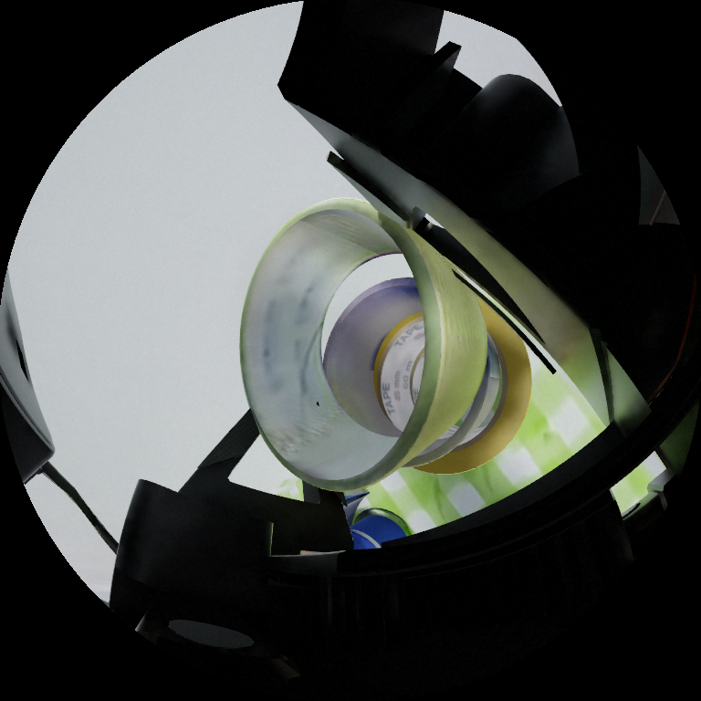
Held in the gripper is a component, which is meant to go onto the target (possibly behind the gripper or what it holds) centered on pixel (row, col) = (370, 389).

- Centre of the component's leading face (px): (383, 345)
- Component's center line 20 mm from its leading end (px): (350, 344)
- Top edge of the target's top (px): (406, 275)
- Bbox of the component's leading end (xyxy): [316, 245, 487, 445]
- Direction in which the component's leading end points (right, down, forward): [0.67, -0.01, 0.74]
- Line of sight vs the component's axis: 34°
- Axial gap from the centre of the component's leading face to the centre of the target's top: 7 mm
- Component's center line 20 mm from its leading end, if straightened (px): (352, 336)
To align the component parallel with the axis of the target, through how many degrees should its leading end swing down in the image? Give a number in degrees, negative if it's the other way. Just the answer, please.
8
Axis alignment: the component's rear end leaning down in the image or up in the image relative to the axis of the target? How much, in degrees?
Down, 8°
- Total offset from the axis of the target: 10 mm
